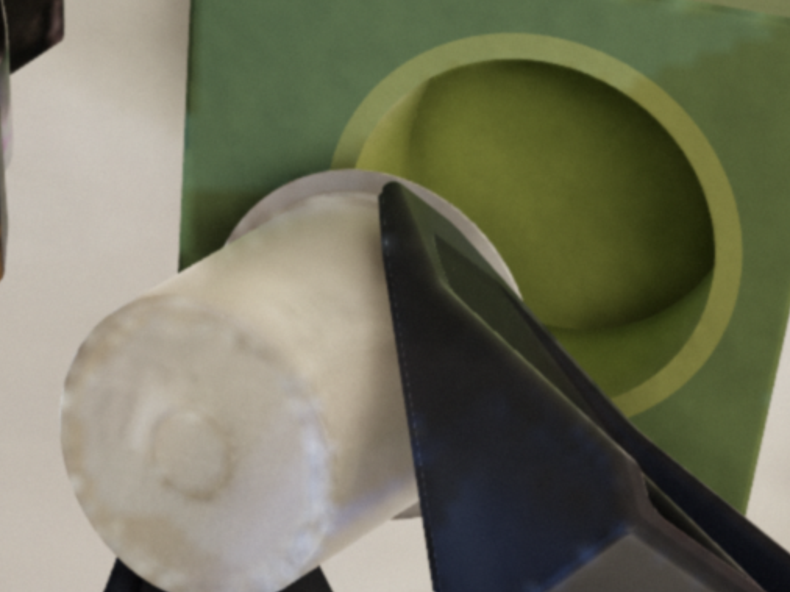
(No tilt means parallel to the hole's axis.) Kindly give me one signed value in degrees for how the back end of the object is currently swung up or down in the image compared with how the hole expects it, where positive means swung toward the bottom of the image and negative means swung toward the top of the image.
-9°

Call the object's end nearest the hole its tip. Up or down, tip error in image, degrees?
Down 9°

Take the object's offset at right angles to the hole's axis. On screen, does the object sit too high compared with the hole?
No

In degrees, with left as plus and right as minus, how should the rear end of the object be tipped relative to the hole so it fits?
-6°

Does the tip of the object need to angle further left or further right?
Further left

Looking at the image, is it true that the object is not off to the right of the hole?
Yes

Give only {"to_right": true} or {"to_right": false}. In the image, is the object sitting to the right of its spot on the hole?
{"to_right": false}
